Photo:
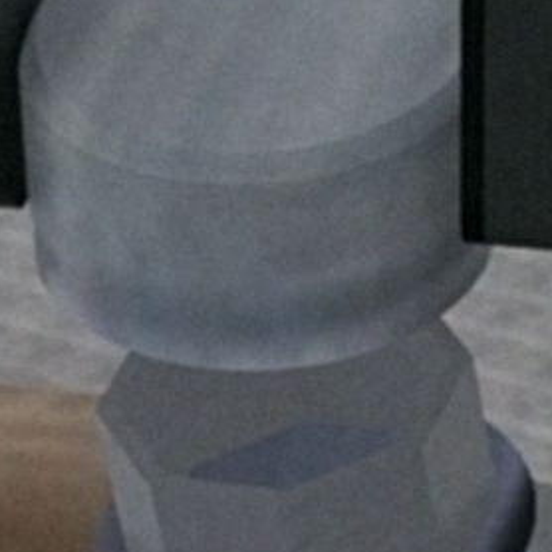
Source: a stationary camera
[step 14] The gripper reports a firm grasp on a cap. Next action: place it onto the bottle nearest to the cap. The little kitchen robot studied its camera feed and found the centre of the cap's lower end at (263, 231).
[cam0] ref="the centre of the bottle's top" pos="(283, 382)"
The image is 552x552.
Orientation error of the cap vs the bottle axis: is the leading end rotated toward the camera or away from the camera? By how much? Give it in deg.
1 degree toward
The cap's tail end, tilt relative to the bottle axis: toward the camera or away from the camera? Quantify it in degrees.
1 degree away
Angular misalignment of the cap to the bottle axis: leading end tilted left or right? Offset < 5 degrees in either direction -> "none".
left
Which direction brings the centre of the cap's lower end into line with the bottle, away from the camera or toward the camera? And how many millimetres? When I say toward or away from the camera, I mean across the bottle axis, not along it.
2.5 mm toward
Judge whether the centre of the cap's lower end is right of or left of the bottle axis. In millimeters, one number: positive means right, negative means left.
0.7
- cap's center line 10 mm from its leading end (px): (257, 109)
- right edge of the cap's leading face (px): (494, 206)
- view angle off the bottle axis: 51 degrees
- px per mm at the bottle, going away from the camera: 9.1
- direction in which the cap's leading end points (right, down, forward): [0.10, 0.77, 0.63]
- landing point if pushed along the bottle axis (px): (289, 358)
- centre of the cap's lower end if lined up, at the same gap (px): (257, 255)
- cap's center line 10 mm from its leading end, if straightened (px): (239, 113)
